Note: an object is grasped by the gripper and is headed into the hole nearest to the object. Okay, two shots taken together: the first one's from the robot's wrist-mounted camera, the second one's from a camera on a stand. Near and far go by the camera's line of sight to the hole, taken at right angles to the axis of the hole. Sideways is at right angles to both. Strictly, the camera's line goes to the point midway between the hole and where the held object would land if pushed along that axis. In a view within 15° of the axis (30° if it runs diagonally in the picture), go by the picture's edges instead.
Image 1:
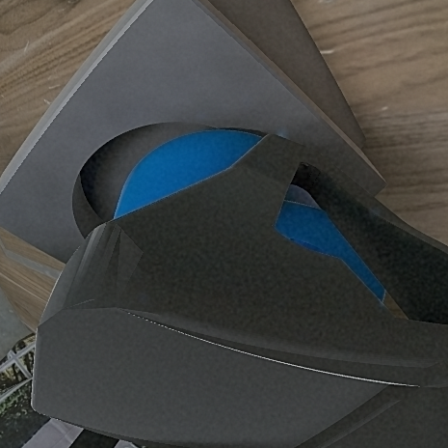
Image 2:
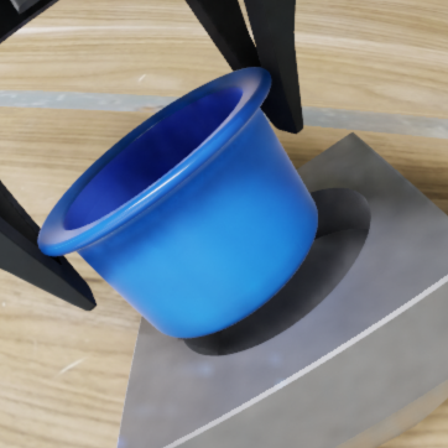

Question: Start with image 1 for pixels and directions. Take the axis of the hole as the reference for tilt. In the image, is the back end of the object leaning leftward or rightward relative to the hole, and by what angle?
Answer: Leftward, 5°

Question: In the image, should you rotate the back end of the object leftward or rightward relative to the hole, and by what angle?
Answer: Rightward, 5°

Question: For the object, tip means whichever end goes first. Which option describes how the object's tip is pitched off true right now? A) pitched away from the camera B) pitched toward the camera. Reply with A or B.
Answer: A

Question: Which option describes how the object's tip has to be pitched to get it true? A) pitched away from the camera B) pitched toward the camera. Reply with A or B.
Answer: B

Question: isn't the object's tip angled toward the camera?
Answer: no

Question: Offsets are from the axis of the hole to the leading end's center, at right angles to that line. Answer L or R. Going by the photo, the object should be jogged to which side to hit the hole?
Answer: L

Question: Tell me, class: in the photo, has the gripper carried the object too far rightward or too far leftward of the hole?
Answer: It has carried it too far rightward.

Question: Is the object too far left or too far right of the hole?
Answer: right
